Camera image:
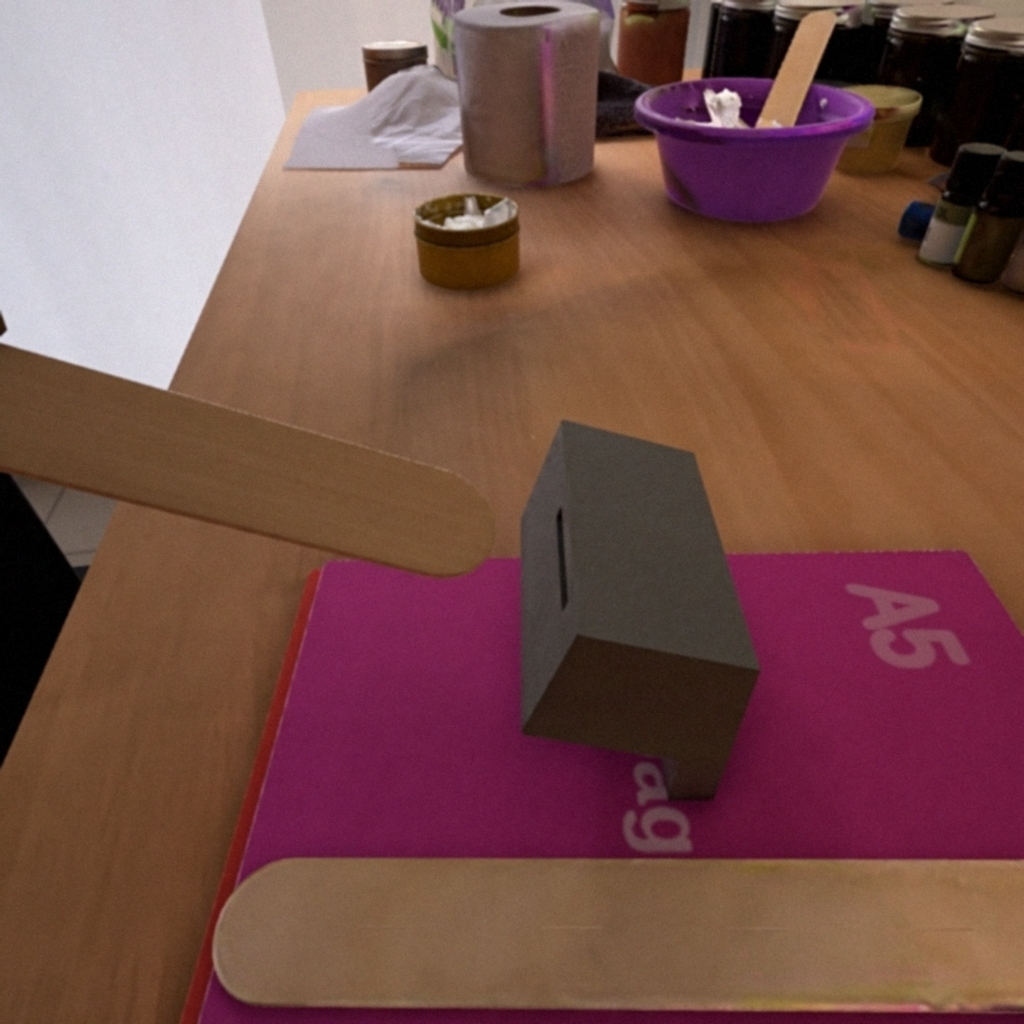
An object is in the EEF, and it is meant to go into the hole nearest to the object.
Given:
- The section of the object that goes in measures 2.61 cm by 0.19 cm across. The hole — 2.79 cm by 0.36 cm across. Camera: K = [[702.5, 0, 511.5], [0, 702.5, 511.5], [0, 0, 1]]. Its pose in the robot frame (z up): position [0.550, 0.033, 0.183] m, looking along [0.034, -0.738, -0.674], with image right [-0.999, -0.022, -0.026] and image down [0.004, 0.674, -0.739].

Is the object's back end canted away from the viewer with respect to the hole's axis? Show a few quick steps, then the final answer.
If it were straight, the object would be seen about 80° from end-on
It's seen about 77° from end-on
Its back end leans 80 - 77 = 3° toward the viewer, so its leading end points away from the viewer
So: no
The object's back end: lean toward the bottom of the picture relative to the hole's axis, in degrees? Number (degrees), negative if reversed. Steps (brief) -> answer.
Leading end at [494, 536]
50 mm back along its center line: [247, 468]
If it were straight, that would be at [246, 483]
The difference has a component of 14.5 px toward the top of the picture
At about 5.21 px/mm, that's 14.5 / 5.21 = 2.8 mm
Its back end leans asin(2.8 / 50) = 3° that way, so its leading end points toward the bottom of the picture
So: -3
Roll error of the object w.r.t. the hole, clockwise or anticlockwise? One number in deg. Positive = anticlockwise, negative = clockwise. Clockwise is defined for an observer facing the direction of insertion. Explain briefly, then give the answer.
Across its leading end, its midline runs from [492, 561] to [497, 513]
Matched to the hole, that would run from [494, 557] to [495, 517]
So it's rolled about 12° clockwise
So: -12
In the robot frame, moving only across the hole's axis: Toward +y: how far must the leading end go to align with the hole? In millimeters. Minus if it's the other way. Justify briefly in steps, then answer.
Move toward the bottom of the picture ≈ 1.0 mm, along [0.21, 0.69, -0.69]
Move away from the viewer ≈ -3.3 mm, along [0.22, -0.72, -0.66]
y: 1.0 × 0.69 + -3.3 × -0.72 = 3.1 mm
So: 3.1
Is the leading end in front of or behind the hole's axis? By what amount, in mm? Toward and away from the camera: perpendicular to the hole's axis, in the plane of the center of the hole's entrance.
behind, 3.3 mm
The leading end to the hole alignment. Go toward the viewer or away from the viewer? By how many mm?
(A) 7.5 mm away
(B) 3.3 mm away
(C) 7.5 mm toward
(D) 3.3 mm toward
D
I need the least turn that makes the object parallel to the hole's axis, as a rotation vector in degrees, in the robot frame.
[0, 4, 0]
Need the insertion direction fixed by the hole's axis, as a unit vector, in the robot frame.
[-0.95, -0.01, -0.31]
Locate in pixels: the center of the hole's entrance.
[561, 556]
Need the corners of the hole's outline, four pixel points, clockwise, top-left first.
[561, 504], [568, 602], [561, 614], [556, 516]
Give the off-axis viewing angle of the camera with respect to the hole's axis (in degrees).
75 deg
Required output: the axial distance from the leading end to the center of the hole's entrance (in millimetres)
13.9 mm
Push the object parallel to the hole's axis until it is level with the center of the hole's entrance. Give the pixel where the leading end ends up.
[558, 550]
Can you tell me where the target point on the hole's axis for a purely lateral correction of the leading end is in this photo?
[496, 542]
